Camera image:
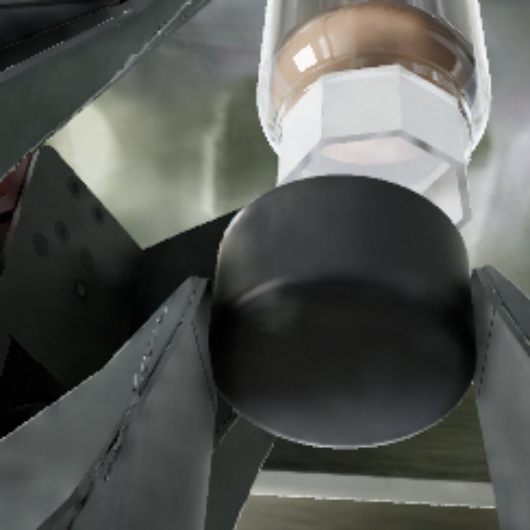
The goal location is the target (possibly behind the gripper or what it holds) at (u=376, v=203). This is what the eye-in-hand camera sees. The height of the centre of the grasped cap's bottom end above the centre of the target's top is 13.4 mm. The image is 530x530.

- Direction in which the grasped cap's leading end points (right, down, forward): [0.05, -0.61, 0.79]
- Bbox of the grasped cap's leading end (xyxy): [218, 172, 468, 349]
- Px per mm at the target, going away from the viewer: 4.5
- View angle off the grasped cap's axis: 46°
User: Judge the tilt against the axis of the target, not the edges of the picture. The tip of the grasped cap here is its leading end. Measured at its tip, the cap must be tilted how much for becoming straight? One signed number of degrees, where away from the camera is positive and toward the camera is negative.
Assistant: -3°
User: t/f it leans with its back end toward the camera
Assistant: true
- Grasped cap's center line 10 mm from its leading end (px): [341, 318]
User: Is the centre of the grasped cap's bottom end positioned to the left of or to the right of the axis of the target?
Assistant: Left
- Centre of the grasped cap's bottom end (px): [342, 267]
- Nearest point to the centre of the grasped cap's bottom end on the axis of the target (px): [377, 268]
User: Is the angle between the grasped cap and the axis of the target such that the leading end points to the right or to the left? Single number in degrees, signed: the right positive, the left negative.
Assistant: 0
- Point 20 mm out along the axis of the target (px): [378, 304]
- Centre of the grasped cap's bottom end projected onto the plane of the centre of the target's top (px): [343, 202]
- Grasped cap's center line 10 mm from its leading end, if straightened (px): [342, 321]
